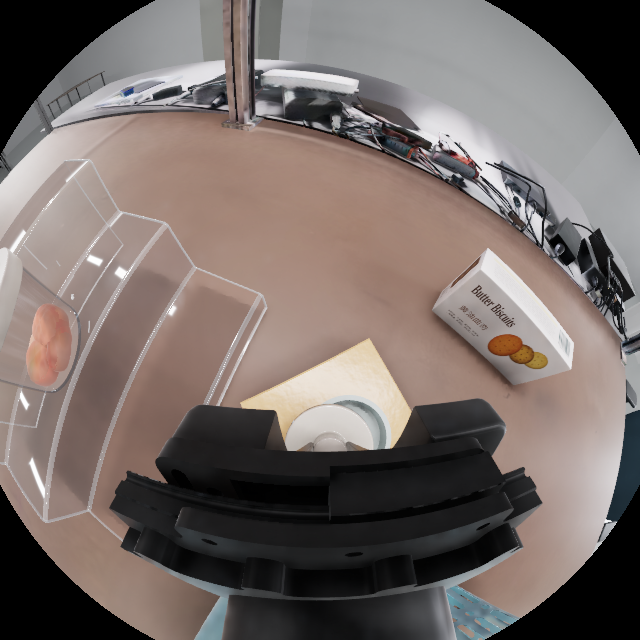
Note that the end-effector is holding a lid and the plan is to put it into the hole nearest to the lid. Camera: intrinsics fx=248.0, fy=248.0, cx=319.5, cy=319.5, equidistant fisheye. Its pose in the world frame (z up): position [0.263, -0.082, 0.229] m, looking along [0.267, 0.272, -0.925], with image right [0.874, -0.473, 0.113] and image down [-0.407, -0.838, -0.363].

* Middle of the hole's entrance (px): (348, 439)
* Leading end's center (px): (328, 446)
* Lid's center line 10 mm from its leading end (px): (329, 449)
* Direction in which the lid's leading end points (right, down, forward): [0.01, 0.34, 0.94]
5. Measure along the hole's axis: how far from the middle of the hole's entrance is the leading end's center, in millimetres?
Can't tell exactly when looking along the axis: roughly 16 to 38 mm. A look from the side would settle it.
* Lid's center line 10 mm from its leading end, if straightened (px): (331, 448)
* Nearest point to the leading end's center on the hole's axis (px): (356, 442)
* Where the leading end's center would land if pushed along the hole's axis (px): (324, 442)
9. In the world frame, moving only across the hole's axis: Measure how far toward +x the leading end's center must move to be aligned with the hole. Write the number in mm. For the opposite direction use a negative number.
18.5
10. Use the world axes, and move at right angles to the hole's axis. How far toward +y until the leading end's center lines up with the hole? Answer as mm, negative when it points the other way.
-7.5
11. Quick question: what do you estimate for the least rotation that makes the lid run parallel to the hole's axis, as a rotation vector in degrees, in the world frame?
[2, 7, 0]
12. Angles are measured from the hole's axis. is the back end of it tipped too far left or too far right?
left
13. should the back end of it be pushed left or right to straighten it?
right
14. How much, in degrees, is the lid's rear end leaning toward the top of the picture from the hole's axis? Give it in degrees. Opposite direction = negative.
-1.5
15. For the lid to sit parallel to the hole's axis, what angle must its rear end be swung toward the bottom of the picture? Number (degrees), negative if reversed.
-1.5
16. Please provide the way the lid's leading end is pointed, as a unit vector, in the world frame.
[0.12, -0.03, -0.99]
